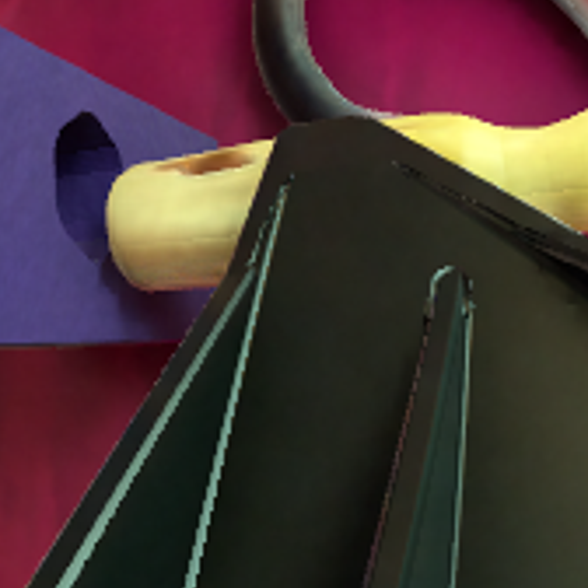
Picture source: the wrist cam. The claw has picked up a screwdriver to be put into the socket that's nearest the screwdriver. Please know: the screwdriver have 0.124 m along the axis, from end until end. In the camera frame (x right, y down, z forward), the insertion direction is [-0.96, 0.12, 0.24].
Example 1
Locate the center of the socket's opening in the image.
[92, 185]
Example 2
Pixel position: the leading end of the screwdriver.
[131, 229]
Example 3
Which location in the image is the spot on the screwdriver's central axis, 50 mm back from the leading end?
[493, 186]
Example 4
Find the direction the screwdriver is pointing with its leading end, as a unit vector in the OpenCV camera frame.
[-0.97, 0.13, 0.23]
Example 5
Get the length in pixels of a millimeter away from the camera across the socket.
3.5
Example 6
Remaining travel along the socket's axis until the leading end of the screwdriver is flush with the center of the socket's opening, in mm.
3.4 mm
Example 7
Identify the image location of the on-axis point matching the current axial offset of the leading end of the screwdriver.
[113, 182]
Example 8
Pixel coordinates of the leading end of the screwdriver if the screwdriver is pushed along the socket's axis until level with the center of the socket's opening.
[110, 231]
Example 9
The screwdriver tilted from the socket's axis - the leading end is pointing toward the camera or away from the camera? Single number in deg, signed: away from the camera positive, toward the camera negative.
-0.7
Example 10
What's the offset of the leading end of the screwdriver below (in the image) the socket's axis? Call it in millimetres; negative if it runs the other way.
6.6
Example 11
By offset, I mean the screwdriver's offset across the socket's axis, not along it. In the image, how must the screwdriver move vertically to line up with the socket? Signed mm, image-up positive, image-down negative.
+6.6 mm
